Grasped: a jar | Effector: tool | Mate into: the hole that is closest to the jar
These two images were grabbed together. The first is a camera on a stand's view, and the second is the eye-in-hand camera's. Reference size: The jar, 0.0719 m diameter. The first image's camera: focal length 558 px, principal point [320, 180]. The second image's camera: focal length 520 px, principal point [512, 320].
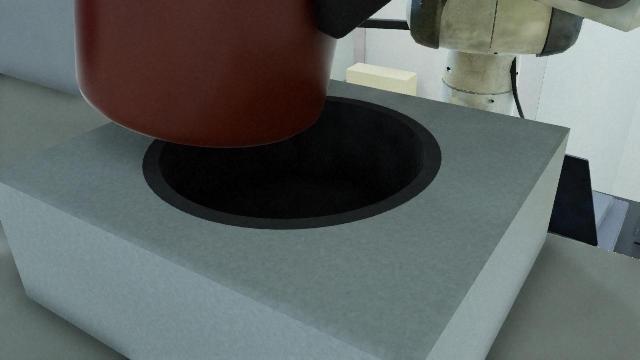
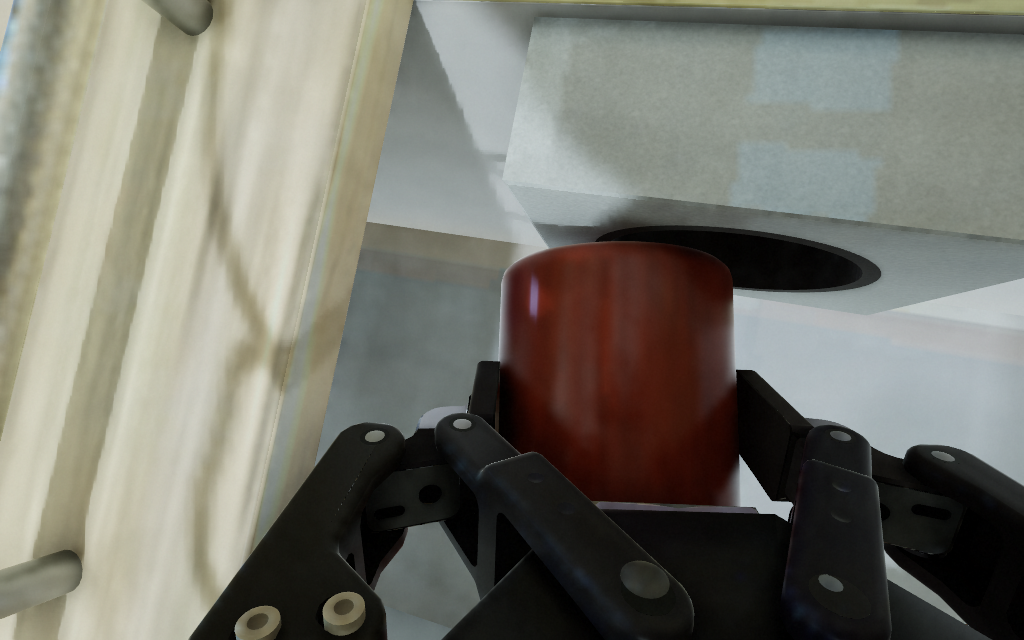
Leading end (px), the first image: [205, 95]
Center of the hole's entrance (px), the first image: [293, 146]
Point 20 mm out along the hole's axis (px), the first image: [290, 78]
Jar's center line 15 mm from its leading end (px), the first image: [209, 47]
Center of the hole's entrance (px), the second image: [723, 264]
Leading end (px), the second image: [612, 272]
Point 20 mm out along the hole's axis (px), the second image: [712, 326]
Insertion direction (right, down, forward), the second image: [0.19, -0.98, 0.05]
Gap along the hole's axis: 8.1 mm
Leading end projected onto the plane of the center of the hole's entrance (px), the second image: [616, 248]
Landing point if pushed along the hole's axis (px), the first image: [208, 119]
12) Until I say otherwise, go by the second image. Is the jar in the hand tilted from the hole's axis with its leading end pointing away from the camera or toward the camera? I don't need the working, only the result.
Away
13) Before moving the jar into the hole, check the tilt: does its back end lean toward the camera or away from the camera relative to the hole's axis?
Toward
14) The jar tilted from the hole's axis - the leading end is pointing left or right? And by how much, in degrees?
10 degrees left
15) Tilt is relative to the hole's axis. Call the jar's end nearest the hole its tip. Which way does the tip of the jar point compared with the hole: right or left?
Left
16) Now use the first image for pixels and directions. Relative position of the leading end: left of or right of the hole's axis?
Left
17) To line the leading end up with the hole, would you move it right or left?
Right
